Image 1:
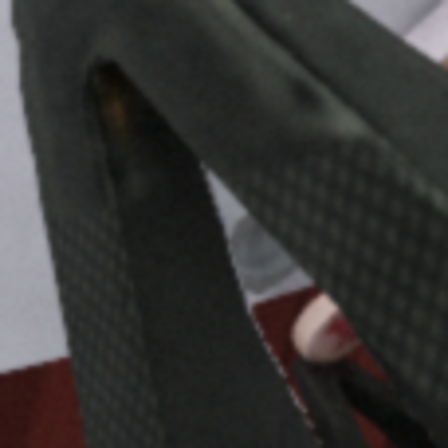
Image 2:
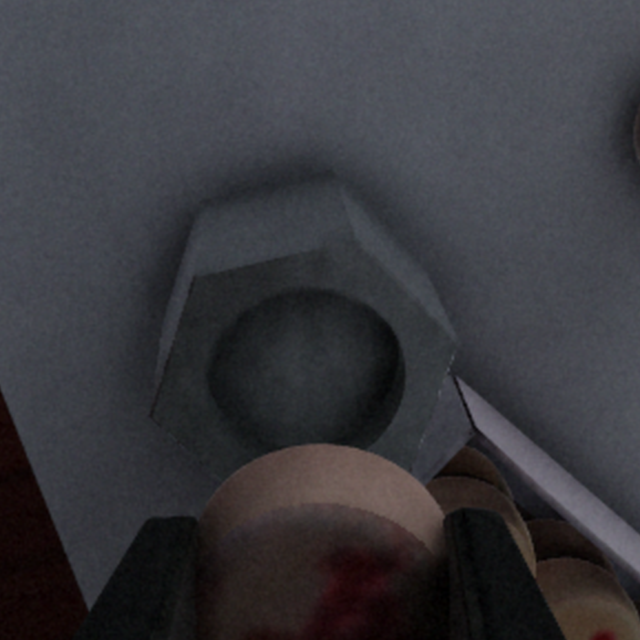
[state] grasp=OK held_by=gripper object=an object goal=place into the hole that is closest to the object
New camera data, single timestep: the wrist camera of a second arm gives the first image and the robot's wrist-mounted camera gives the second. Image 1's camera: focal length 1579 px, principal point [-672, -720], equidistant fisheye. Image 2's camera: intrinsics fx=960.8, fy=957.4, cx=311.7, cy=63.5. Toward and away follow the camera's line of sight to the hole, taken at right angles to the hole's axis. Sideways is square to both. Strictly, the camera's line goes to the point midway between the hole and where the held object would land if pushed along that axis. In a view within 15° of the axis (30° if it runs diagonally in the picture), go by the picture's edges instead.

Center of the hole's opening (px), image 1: [277, 239]
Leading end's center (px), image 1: [328, 313]
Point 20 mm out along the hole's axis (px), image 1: [308, 270]
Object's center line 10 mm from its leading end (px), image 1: [343, 333]
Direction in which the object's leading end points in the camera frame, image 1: [0.02, -0.11, 0.99]
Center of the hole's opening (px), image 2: [305, 381]
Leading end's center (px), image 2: [322, 552]
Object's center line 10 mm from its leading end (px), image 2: [321, 630]
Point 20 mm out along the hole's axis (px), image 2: [318, 465]
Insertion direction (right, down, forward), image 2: [-0.08, -0.21, 0.97]
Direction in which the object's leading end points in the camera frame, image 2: [0.03, -0.20, 0.98]
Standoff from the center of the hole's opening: 43.0 mm
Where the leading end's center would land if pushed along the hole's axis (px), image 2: [294, 342]
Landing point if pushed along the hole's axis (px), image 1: [260, 244]
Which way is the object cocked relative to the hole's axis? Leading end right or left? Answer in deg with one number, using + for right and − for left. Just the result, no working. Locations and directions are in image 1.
5
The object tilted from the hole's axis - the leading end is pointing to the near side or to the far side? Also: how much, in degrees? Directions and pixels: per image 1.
Near side, 3°
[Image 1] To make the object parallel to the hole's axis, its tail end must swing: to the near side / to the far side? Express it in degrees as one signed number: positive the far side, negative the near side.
-3
